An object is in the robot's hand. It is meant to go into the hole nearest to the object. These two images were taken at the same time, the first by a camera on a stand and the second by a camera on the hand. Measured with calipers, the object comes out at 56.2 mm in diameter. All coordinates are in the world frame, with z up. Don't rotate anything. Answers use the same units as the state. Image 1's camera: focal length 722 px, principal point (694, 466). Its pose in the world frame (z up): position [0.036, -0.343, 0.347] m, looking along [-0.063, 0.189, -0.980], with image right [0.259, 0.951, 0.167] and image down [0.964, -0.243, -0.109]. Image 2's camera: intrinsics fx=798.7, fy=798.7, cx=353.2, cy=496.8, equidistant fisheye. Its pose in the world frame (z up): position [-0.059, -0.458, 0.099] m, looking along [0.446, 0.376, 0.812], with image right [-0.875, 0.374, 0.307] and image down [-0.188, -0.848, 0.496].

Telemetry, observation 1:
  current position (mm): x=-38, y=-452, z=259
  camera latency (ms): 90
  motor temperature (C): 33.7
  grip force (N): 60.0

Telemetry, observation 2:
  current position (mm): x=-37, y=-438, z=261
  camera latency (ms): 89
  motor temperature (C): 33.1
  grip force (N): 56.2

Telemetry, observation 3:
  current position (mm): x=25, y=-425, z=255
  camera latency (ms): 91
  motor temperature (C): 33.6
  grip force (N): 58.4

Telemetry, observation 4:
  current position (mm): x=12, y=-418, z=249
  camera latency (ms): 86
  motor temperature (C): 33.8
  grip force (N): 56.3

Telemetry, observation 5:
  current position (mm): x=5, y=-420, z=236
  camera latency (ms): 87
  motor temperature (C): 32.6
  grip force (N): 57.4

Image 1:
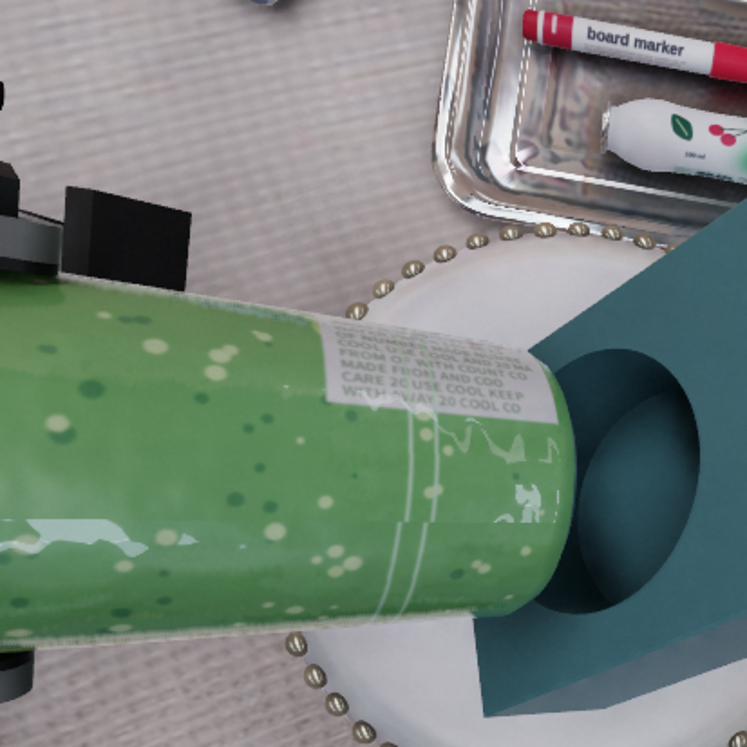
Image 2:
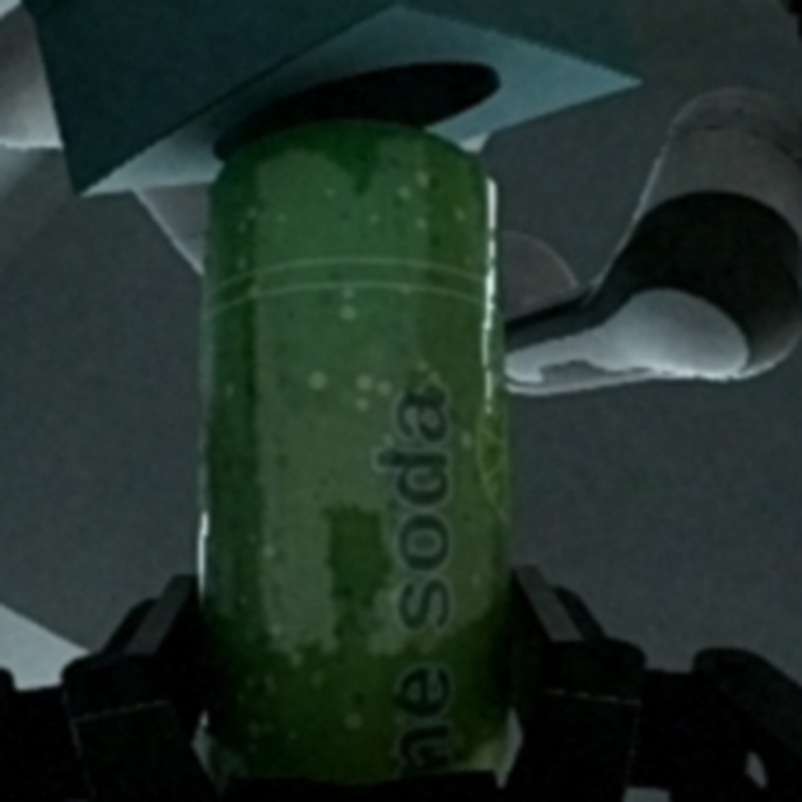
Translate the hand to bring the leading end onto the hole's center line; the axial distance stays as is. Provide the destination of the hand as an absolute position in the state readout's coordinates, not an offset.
x=3, y=-415, z=239
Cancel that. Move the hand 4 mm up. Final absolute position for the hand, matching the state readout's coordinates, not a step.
x=5, y=-420, z=240
